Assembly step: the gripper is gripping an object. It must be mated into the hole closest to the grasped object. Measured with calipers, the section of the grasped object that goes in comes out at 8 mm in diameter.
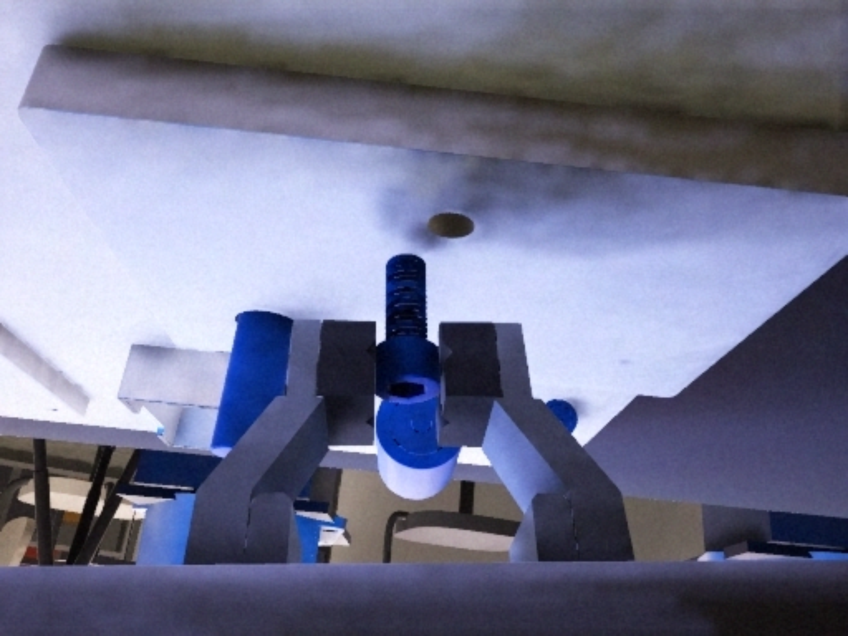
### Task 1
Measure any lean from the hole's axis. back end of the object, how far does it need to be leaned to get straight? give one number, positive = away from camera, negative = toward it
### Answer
+7°

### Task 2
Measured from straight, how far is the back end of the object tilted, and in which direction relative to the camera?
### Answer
7°, toward the camera

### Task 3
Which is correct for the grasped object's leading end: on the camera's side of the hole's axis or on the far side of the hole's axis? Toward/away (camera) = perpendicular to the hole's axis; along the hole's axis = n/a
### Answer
far side

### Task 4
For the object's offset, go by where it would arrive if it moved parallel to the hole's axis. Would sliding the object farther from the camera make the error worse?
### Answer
Yes

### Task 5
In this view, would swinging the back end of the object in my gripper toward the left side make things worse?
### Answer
No

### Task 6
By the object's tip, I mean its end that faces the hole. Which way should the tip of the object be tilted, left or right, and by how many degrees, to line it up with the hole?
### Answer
Right, 6 degrees

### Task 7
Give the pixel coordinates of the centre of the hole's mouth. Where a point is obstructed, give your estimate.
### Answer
(451, 226)

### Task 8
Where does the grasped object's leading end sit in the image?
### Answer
(405, 263)

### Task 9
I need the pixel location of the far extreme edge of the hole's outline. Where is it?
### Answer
(449, 238)

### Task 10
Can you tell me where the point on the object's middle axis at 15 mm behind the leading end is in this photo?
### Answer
(406, 328)

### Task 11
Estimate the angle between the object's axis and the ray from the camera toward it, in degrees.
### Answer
55

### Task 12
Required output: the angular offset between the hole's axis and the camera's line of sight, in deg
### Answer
58

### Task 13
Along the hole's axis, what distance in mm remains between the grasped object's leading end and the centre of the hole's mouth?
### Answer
4.9 mm

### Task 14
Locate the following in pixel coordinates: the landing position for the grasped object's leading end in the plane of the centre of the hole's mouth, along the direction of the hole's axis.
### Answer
(408, 243)
